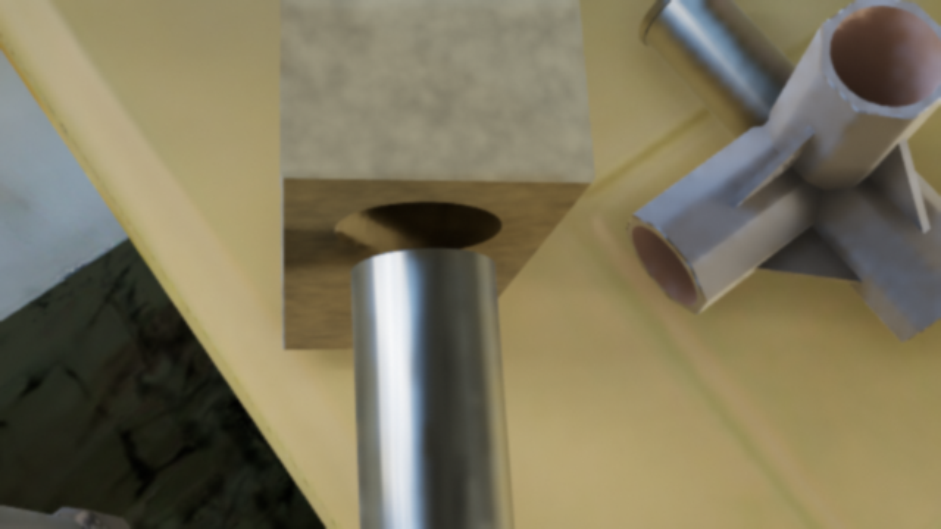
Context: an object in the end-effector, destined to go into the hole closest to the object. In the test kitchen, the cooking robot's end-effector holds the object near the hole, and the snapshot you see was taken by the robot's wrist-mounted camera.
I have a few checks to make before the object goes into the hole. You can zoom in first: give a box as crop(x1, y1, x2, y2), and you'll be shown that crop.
crop(240, 69, 700, 529)
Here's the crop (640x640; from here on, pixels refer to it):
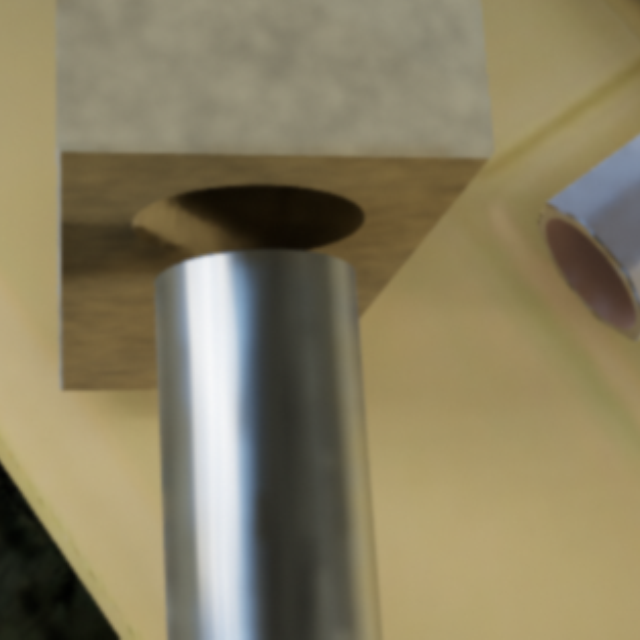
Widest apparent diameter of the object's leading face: 201 px
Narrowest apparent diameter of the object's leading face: 54 px
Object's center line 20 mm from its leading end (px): (265, 461)
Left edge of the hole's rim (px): (132, 228)
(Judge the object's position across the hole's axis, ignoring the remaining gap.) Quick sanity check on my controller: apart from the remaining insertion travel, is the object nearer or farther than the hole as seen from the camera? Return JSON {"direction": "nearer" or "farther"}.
{"direction": "farther"}
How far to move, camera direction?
3.7 mm toward the camera.
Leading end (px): (255, 276)
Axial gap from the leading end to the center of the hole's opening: 4.8 mm
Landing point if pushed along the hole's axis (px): (253, 234)
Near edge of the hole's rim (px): (247, 185)
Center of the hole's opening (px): (248, 224)
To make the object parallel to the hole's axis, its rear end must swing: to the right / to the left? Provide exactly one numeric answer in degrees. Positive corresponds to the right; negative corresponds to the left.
-1
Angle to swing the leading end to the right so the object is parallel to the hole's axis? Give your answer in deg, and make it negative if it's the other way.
1
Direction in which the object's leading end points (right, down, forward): [-0.07, -0.96, 0.27]
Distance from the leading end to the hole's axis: 3.7 mm
